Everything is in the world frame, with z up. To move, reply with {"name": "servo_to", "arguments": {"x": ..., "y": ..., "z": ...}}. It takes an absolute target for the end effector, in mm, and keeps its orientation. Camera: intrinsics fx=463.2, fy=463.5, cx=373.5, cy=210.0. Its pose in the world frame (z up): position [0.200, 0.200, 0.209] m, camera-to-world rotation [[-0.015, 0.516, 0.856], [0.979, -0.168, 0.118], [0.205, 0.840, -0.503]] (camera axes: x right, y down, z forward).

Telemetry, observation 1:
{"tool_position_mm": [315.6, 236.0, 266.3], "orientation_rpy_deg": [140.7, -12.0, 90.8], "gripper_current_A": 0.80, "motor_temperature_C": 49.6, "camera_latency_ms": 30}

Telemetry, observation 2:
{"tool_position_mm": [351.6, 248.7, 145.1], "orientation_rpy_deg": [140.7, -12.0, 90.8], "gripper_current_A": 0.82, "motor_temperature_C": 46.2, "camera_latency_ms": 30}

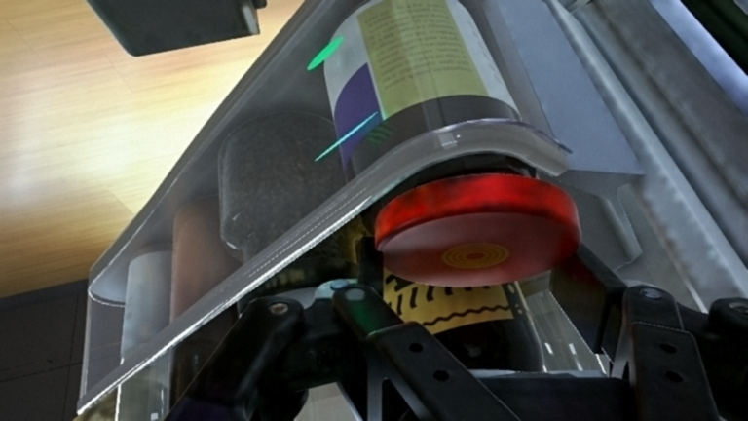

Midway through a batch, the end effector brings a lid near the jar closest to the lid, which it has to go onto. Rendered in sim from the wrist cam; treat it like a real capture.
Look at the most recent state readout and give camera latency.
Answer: 30 ms

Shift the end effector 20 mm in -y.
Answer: {"name": "servo_to", "arguments": {"x": 351.6, "y": 228.7, "z": 145.1}}

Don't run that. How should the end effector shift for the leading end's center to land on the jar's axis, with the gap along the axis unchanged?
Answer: {"name": "servo_to", "arguments": {"x": 359.0, "y": 246.2, "z": 145.1}}

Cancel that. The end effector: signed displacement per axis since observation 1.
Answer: [36.0, 12.7, -121.2]

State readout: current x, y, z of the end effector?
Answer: [351.6, 248.7, 145.1]
